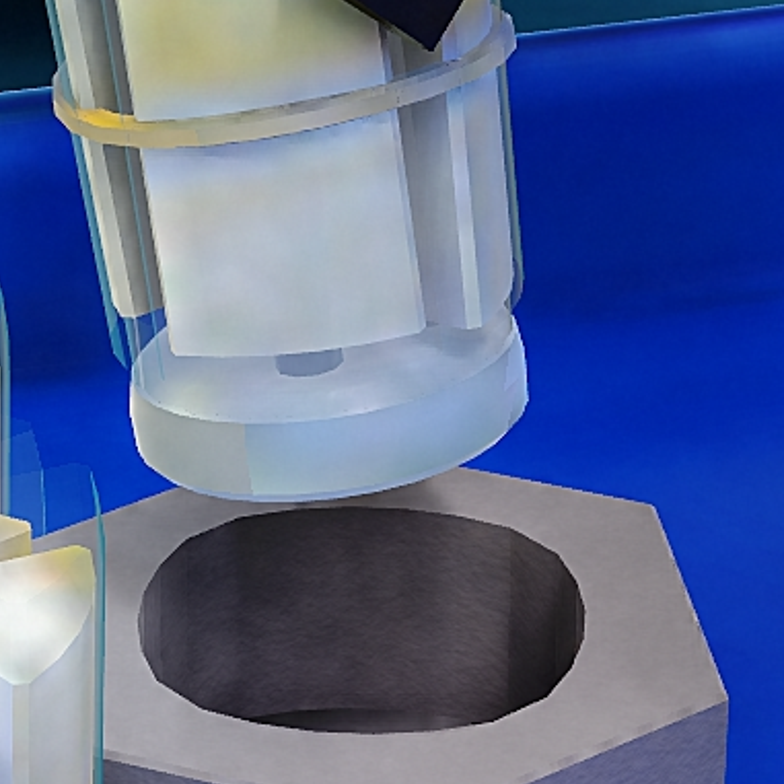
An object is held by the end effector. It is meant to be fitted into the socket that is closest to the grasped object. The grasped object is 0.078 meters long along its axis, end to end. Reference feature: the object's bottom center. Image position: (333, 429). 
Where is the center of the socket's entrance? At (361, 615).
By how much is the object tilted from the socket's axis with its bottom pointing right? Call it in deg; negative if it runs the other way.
+8
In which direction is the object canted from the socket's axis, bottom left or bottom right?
Right
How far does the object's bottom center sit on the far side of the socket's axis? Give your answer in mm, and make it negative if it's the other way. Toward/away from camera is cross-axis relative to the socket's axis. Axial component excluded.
+3.1
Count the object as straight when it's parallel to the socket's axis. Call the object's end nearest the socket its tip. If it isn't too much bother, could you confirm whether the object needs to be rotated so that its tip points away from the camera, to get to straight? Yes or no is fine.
Yes
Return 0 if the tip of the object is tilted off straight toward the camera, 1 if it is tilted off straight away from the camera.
0
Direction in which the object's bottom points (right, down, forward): [0.15, 0.91, 0.38]
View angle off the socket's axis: 59°
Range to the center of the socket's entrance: 46.4 cm
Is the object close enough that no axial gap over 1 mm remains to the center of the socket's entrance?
No
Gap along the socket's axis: 18.2 mm
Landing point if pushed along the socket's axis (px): (333, 599)
